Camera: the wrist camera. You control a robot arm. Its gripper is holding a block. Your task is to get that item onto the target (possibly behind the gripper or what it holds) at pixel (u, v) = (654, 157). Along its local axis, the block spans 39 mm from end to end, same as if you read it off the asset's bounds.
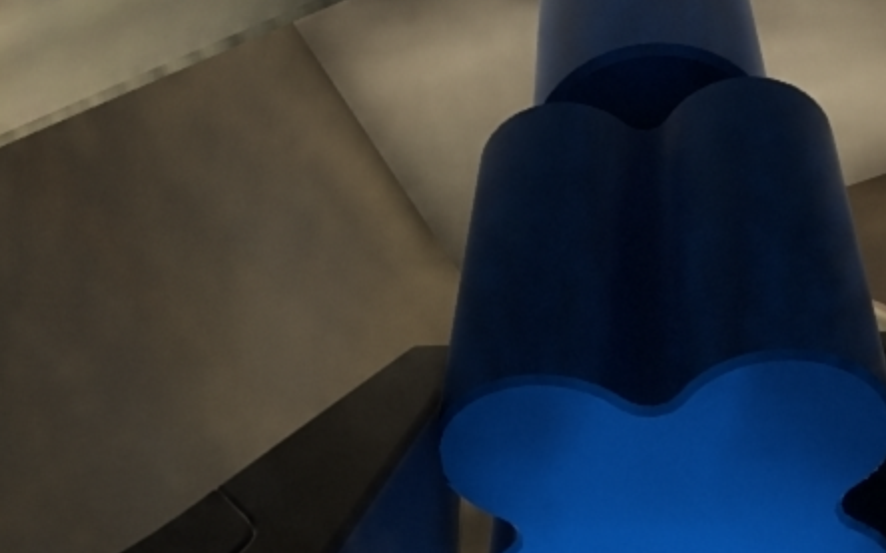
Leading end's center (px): (665, 231)
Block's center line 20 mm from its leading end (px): (670, 360)
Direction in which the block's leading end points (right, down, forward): [0.04, -0.64, 0.77]
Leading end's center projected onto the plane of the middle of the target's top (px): (659, 160)
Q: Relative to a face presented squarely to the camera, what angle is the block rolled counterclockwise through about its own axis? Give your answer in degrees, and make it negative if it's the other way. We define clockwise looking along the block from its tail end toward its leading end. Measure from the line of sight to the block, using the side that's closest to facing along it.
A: 6
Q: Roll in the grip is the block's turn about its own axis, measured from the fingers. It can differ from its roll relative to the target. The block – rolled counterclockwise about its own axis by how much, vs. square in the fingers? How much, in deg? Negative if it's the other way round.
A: 9
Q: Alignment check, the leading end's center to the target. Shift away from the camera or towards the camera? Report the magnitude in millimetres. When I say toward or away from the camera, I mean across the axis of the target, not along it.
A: Towards, 0.5 mm
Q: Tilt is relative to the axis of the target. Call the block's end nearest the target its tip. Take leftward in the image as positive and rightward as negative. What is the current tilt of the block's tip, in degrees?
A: -2°
